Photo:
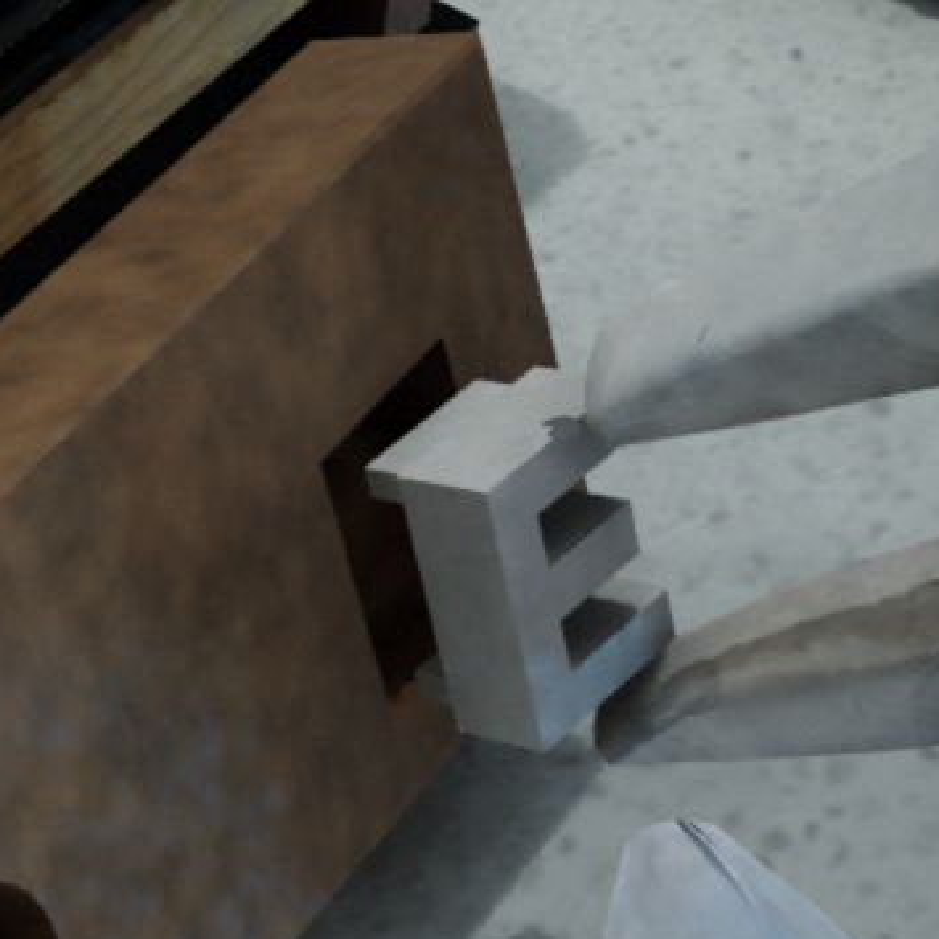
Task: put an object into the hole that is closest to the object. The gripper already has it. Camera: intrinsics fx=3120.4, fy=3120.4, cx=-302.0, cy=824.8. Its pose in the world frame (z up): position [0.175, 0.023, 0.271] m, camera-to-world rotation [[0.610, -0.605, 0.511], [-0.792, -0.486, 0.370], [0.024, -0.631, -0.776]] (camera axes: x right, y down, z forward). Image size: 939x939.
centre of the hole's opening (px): (419, 534)
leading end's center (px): (447, 540)
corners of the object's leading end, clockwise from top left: (361, 467), (475, 377), (527, 608), (419, 699)
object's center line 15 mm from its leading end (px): (569, 564)
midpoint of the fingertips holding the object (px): (567, 564)
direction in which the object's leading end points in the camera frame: [-0.61, -0.23, 0.76]
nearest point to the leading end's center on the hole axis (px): (450, 536)
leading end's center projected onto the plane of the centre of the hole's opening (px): (416, 538)
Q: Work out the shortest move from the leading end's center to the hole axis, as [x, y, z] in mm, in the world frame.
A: [0.6, 0.0, 0.0]
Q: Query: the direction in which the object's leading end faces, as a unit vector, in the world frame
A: [0.15, 0.87, -0.46]
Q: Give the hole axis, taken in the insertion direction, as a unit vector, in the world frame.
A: [0.00, 0.88, -0.47]
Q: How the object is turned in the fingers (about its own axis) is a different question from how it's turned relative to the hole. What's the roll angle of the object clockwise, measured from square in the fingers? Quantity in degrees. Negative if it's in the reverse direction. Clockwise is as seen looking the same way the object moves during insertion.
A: 9
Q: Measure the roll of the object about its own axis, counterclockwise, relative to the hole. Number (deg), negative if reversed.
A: -1
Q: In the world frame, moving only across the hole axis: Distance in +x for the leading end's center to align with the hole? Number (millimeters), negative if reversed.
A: 1
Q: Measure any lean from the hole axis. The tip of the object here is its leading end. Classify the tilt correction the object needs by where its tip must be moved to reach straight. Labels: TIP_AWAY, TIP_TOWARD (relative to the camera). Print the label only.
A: TIP_TOWARD
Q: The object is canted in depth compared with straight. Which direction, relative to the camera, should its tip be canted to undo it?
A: Toward the camera
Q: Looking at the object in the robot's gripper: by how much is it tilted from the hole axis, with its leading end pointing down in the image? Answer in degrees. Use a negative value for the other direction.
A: -6
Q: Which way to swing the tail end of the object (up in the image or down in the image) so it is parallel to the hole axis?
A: up
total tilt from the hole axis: 9°
